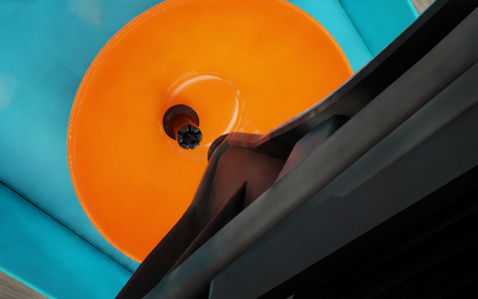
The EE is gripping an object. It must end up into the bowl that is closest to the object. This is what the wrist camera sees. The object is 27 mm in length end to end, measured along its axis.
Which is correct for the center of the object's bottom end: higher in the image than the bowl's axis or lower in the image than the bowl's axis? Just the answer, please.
lower

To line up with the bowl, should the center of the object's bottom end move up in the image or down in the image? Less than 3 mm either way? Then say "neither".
neither
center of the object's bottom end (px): [228, 154]
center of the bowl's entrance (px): [230, 150]
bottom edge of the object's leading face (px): [229, 176]
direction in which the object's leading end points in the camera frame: [-0.32, -0.27, 0.91]
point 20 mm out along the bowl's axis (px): [247, 171]
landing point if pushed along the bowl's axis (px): [228, 153]
